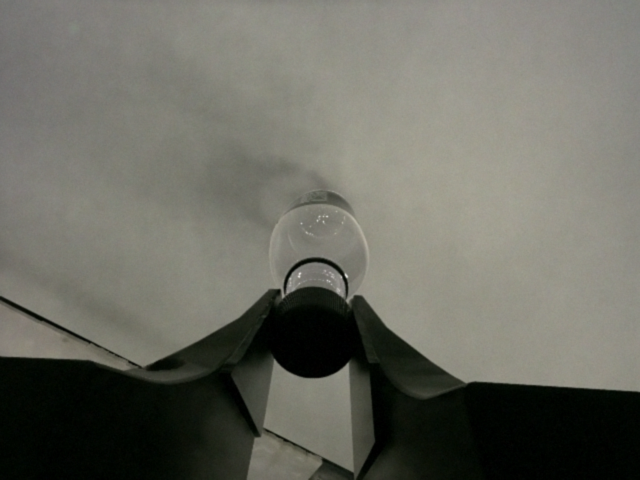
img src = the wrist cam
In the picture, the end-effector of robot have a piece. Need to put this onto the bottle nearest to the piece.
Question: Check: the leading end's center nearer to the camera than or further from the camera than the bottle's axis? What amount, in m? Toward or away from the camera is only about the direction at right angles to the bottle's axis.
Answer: nearer, 0.0039 m

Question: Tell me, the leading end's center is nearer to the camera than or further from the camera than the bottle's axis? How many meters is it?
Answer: nearer, 0.0039 m
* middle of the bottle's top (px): (315, 303)
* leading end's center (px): (313, 322)
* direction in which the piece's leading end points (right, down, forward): [0.03, -0.34, 0.94]
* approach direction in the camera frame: [0.02, -0.30, 0.95]
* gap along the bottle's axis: 0.0226 m
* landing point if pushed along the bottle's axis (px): (315, 295)
